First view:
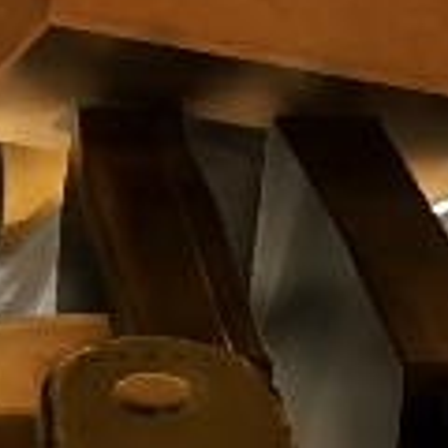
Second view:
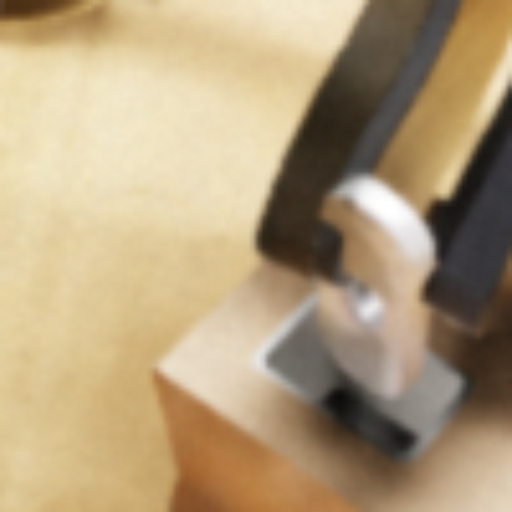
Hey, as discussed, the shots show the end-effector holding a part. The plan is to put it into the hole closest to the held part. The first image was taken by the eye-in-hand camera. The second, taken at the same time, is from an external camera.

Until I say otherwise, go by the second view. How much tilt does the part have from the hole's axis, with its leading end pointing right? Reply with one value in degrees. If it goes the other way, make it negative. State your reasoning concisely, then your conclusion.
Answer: Leading end at [367, 369]
20 mm back along its center line: [378, 232]
If it were straight, that would be at [352, 222]
The difference has a component of 24.9 px right
At about 12.9 px/mm, that's 24.9 / 12.9 = 1.9 mm
Its rear end leans asin(1.9 / 20) = 5° that way, so its leading end points left
Answer: -5
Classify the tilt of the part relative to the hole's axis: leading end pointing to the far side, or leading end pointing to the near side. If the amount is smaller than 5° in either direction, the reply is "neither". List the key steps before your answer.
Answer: If it were straight, the part would be seen about 34° from end-on
It's seen about 31° from end-on
Its rear end leans 34 - 31 = 3° to the near side, so its leading end points to the far side
Answer: neither
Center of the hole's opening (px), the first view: [188, 134]
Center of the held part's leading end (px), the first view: [194, 142]
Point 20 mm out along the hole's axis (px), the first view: [160, 421]
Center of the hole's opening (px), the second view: [362, 371]
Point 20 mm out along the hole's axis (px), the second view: [346, 225]
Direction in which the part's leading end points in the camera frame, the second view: [-0.06, 0.69, 0.72]
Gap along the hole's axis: 0.5 mm
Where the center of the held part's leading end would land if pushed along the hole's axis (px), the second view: [367, 373]
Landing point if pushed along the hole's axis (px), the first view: [195, 135]
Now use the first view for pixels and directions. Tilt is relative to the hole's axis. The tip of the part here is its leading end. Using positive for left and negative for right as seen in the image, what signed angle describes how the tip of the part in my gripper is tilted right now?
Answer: 6°
